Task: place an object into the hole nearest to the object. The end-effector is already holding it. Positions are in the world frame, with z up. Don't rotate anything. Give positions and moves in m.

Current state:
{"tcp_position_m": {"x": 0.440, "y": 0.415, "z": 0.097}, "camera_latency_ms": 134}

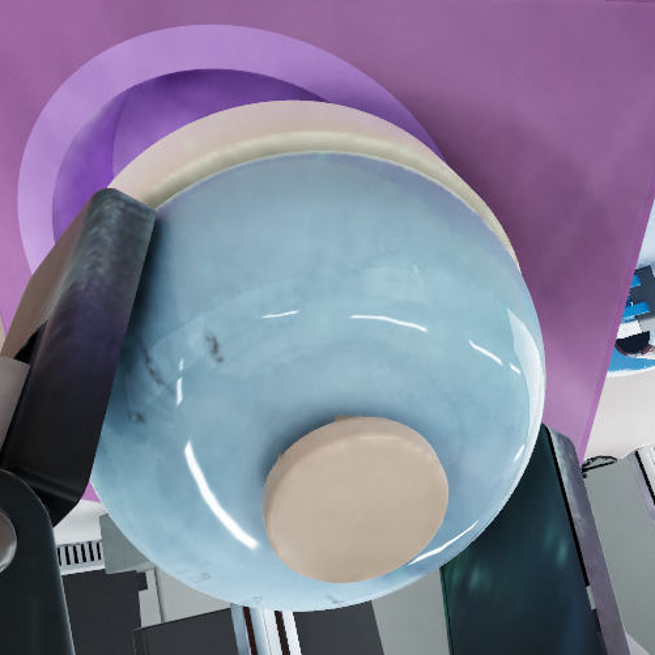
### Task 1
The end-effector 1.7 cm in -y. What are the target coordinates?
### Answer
{"x": 0.440, "y": 0.398, "z": 0.097}
